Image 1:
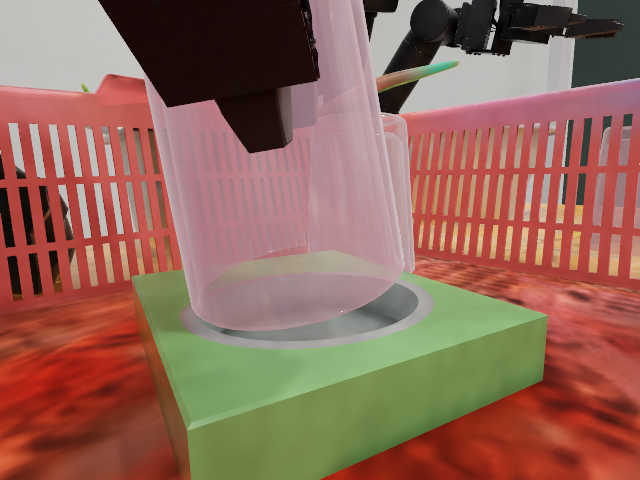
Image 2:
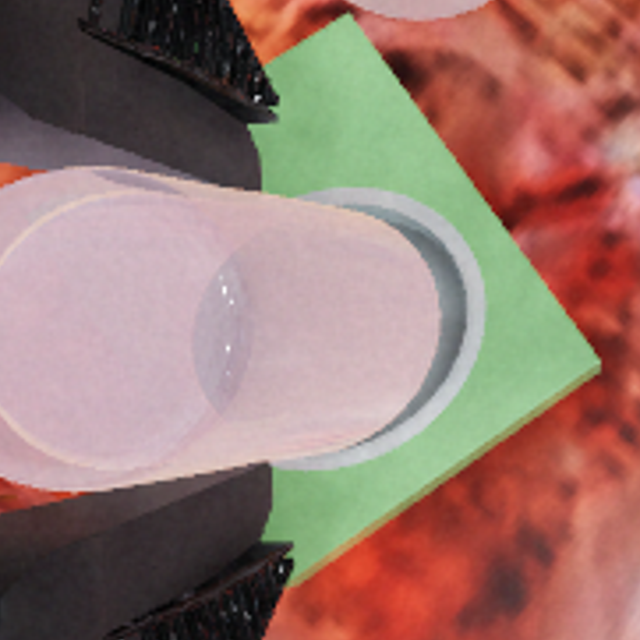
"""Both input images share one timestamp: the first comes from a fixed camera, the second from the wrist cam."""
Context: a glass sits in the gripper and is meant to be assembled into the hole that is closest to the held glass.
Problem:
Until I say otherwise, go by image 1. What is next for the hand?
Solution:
Tilt the glass's tail end 8 deg right and 9 deg to the far side, pivoting on its leading end. Shift the glass 3 mm right and 3 mm to the far side. Then guide it straight in.

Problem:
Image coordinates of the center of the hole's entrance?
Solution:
[311, 299]

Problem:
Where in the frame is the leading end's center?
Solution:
[301, 277]

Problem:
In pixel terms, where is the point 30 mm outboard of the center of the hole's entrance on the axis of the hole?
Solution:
[308, 205]

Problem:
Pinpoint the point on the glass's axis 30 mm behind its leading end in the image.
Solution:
[284, 182]

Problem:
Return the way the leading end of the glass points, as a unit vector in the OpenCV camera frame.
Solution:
[0.15, 0.93, 0.32]

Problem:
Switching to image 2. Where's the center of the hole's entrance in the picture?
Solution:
[332, 325]

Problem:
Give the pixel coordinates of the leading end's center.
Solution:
[312, 332]

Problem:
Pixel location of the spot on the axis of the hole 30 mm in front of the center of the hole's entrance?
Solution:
[295, 301]

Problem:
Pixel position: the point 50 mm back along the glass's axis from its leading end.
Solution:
[206, 333]

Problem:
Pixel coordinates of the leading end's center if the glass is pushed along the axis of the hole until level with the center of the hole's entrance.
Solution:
[322, 337]

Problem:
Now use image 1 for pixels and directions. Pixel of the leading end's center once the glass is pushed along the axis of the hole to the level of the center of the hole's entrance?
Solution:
[302, 302]
